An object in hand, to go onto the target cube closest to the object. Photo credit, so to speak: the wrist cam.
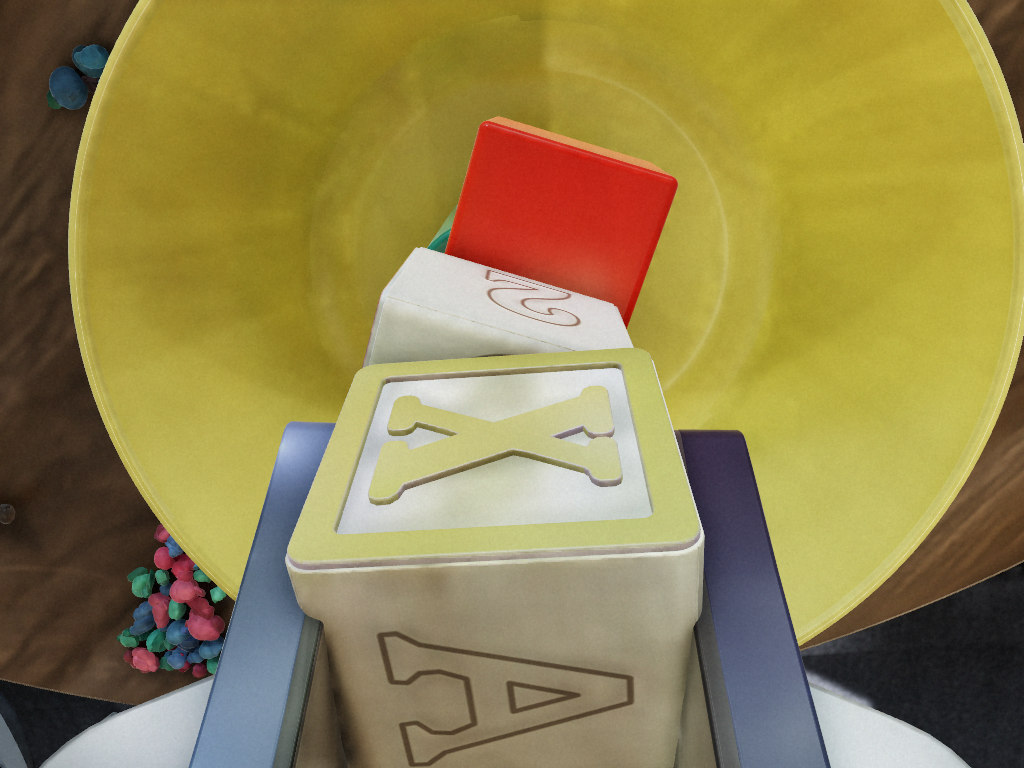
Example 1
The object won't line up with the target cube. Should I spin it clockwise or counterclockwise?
Spin it 21.6° clockwise.
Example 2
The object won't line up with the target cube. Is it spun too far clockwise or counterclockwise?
It's spun 21.6° too far counterclockwise.
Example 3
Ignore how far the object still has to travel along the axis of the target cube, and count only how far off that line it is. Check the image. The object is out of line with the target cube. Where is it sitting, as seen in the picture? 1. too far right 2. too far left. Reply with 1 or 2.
1
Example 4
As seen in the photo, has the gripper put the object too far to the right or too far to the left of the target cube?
It has put it too far to the right.
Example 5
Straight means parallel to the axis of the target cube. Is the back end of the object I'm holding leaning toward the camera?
No.
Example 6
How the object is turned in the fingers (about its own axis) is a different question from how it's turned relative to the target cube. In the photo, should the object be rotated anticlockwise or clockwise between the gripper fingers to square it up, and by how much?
It should be rotated 6.1° clockwise between the fingers.
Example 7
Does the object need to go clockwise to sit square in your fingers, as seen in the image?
Yes
